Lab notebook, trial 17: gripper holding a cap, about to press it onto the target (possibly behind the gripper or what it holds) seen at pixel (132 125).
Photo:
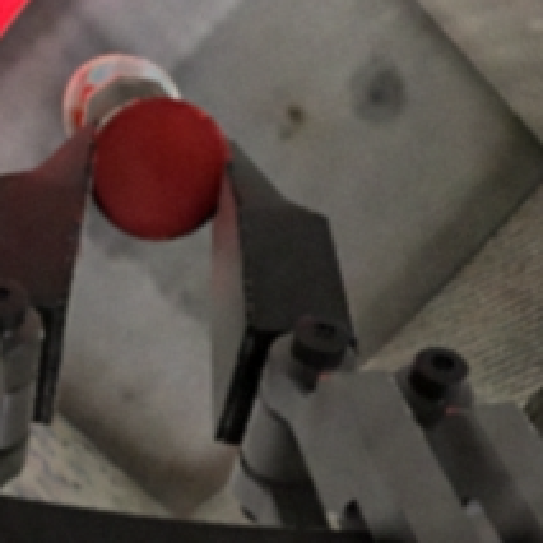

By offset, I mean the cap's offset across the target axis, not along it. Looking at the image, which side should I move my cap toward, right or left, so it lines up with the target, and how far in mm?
Left, 3.1 mm
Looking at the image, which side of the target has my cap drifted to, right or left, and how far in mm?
Right, 3.1 mm
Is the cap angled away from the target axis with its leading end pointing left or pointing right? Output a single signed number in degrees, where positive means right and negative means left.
+1
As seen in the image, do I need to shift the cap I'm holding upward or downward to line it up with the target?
upward
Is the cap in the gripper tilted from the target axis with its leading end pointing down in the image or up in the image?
Down
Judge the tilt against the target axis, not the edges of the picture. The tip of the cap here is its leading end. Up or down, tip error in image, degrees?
Down 4°
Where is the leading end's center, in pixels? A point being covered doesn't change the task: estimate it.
[153, 165]
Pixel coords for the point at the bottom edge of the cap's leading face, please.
[154, 232]
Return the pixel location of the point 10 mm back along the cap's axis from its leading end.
[158, 169]
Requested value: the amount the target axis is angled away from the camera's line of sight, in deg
7°
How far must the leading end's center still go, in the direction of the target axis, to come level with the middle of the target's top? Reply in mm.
Unclear when looking along the axis: roughly 0 to 15 mm. A side view would help.
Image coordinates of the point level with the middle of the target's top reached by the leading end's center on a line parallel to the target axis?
[149, 158]
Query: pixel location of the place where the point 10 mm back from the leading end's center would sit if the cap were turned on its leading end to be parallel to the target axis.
[159, 173]
